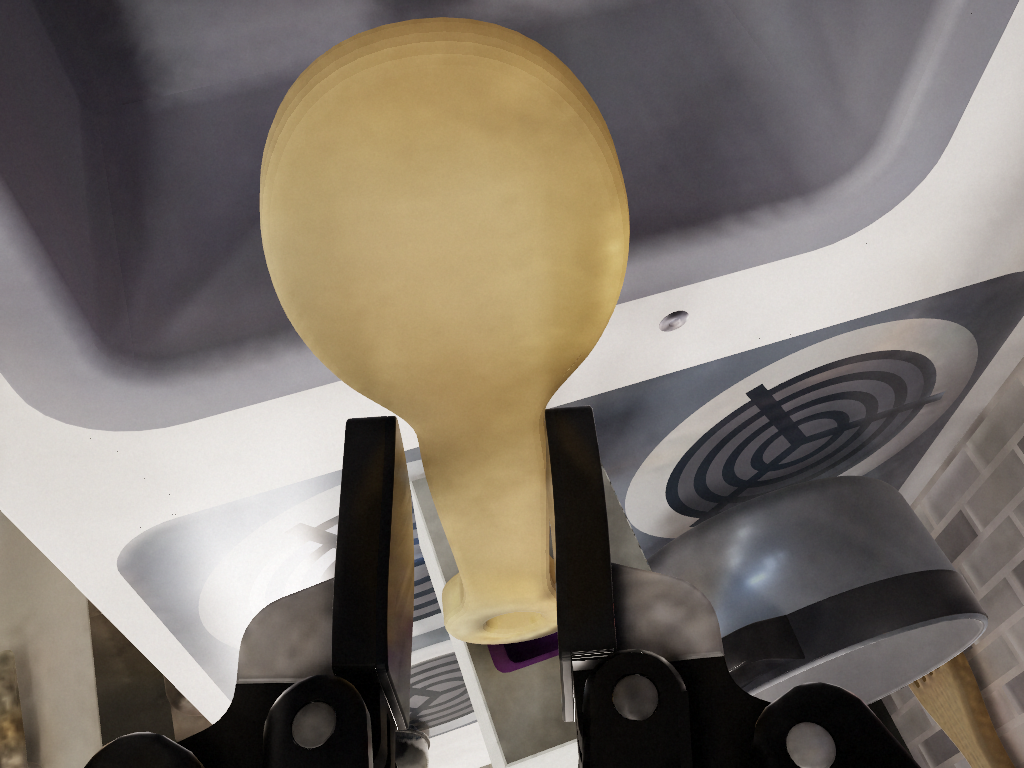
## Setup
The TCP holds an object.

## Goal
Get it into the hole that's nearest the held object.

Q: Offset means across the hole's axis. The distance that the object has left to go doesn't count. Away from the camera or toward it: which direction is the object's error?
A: Toward the camera.

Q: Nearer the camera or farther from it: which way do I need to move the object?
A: Farther from it.

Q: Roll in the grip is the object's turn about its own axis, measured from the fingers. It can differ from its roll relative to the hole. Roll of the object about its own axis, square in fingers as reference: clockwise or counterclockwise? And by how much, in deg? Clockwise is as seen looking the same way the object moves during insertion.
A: 4° counterclockwise

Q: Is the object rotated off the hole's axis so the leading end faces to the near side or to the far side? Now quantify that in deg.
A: 1° to the far side

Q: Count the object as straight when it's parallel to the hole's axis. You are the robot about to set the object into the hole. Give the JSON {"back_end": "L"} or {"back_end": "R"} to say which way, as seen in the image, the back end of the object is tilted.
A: {"back_end": "L"}

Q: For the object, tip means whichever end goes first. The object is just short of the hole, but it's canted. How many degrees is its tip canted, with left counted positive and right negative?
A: -4°

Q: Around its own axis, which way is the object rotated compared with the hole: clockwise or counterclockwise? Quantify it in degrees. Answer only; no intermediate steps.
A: 12° clockwise

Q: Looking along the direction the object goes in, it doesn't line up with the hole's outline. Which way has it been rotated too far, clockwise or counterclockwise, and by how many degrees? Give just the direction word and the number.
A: clockwise 12

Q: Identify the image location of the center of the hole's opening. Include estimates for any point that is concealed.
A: (566, 619)

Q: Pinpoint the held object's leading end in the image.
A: (515, 624)

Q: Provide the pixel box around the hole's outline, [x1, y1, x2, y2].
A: [493, 575, 639, 665]

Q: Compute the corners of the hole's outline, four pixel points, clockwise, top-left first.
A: (493, 617), (619, 575), (639, 620), (511, 665)

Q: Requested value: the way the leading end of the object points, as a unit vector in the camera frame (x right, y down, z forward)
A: [0.05, 0.54, 0.84]

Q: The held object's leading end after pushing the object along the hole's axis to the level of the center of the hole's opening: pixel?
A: (514, 627)

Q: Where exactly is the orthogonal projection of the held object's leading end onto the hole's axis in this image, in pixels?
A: (566, 616)
